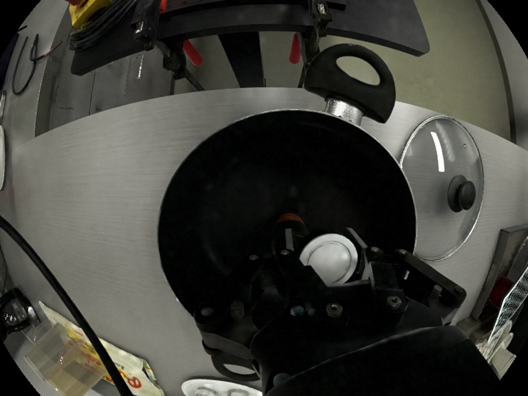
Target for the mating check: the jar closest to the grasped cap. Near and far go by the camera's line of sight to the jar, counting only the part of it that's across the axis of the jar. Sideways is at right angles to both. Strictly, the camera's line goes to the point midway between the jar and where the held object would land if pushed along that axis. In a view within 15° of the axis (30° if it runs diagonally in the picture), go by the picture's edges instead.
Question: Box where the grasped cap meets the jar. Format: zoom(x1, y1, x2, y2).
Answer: zoom(240, 150, 380, 290)
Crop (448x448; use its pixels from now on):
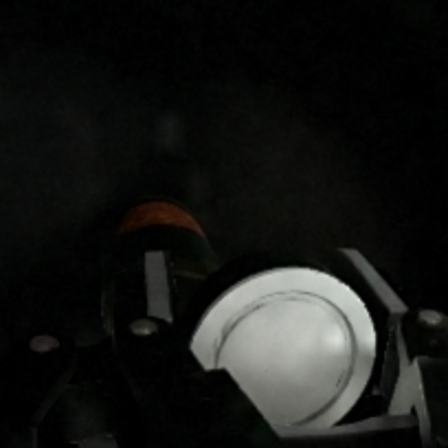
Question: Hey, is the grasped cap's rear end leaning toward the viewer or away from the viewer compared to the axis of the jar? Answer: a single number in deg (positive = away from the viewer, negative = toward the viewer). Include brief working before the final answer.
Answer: If it were straight, the grasped cap would be seen about 29° from end-on
It's seen about 26° from end-on
Its rear end leans 29 - 26 = 3° toward the viewer, so its leading end points away from the viewer
So: -3
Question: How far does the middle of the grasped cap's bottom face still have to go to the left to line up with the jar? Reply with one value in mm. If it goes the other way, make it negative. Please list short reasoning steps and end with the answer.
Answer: Leading end at [267, 337], jar at [175, 331]
Gap along the axis ≈ 35.8 mm
Pushed straight on, it lands at [236, 281]
Its miss has a component of 75.3 px to the right
Scale that way ≈ 3.67 px/mm
Offset = 75.3 / 3.67 = 20.5 mm
So: 20.5
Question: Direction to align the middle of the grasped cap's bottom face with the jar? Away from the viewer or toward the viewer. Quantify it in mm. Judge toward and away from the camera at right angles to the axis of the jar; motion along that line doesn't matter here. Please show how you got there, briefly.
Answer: Leading end at [267, 337], jar at [175, 331]
Gap along the axis ≈ 35.8 mm
Pushed straight on, it lands at [236, 281]
Its miss has a component of 23.4 px toward the viewer
Scale that way ≈ 3.3 px/mm
Offset = 23.4 / 3.3 = 7.1 mm
So: Away, 7.1 mm
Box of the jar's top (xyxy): [109, 270, 239, 387]
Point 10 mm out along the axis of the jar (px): [179, 347]
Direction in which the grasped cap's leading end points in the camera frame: [0.05, -0.11, 0.99]
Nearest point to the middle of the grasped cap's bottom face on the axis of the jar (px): [191, 396]
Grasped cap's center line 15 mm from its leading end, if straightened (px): [284, 368]
